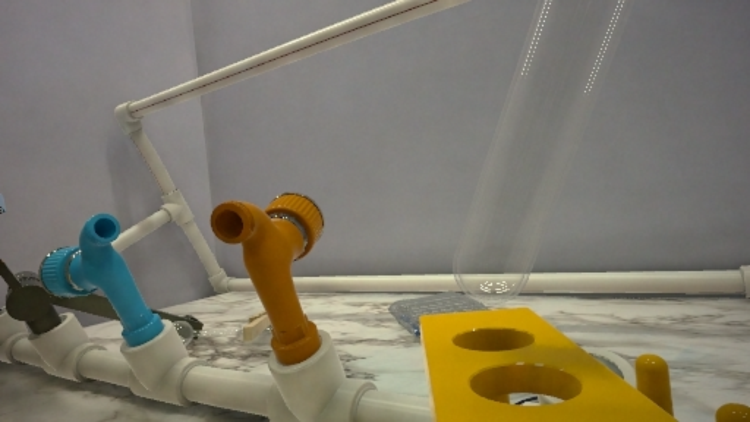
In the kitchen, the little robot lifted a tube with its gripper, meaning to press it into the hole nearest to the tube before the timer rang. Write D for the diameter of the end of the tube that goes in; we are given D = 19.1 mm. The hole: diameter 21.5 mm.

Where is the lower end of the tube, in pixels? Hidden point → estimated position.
(478,299)
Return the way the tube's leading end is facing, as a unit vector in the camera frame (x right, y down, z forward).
[-0.26, 0.93, 0.26]
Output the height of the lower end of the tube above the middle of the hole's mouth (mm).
12 mm
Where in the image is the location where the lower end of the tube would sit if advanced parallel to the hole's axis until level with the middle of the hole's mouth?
(483,345)
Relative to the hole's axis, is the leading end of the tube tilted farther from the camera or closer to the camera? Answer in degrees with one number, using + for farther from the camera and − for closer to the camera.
12
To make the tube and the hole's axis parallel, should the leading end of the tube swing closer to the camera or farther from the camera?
Closer
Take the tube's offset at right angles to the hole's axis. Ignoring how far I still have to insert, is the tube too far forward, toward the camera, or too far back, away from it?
It's too far forward.
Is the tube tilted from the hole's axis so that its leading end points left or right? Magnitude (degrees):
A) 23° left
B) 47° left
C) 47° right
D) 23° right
A
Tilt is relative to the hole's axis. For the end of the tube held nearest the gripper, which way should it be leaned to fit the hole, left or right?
left
